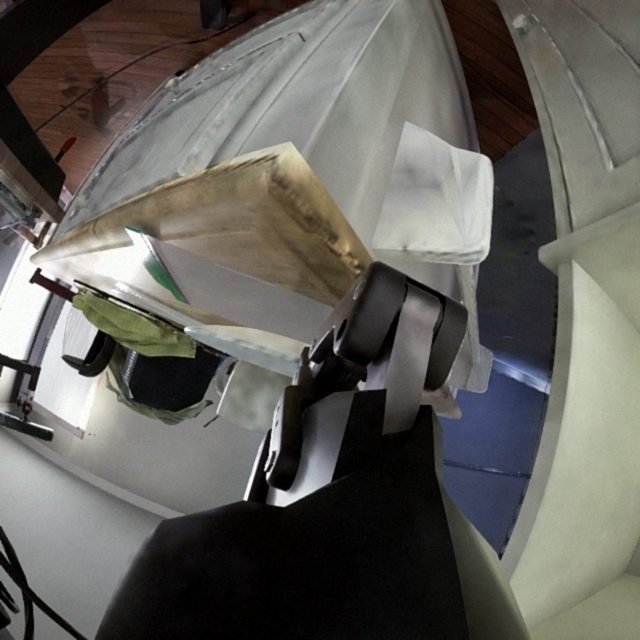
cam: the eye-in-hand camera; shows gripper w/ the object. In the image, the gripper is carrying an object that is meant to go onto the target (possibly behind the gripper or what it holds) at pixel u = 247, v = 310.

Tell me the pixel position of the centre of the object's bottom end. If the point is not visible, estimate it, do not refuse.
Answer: [296, 350]
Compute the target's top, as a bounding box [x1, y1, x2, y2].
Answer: [108, 221, 405, 355]
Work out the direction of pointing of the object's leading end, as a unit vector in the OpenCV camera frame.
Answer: [0.30, -0.92, 0.24]
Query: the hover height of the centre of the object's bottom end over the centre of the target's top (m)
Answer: 0.0141
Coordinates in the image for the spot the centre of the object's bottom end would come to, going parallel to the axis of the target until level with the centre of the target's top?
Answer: [302, 333]
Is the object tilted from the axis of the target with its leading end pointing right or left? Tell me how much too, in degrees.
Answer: 1° left
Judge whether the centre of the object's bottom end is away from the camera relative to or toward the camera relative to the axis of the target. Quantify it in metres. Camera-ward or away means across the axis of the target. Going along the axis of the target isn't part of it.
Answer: Hard to tell from this view: probably between 0.0070 m away and 0.0220 m away. I'd look again from closer, or from another side.
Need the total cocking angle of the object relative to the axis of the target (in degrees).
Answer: 1
